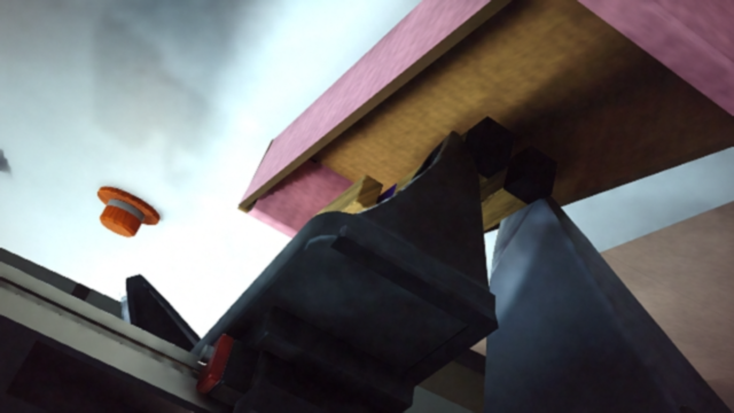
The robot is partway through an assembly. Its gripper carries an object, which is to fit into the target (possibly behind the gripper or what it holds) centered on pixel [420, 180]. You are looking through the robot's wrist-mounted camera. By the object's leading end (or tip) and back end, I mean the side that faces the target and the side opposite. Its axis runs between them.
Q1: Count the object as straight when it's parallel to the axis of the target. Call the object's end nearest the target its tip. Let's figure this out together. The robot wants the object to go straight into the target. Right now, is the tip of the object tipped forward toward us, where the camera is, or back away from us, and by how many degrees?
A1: Back away from us, 8 degrees.

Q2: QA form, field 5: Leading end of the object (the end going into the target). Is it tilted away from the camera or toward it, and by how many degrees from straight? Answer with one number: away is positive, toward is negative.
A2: 8°

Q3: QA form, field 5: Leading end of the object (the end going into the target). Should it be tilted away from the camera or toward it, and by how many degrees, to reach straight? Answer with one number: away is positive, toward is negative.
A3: -8°

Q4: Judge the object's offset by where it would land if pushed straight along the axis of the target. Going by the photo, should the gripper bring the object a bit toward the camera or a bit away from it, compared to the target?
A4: A bit toward the camera, 2.4 mm.

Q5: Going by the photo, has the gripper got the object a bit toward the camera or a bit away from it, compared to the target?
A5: A bit away from the camera, 2.4 mm.

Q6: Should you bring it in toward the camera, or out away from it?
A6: In toward the camera

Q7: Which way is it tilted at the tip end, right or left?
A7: left

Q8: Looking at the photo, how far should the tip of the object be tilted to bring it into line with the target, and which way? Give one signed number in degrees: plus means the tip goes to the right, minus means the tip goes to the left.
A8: 3°

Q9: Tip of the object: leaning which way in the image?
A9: Left
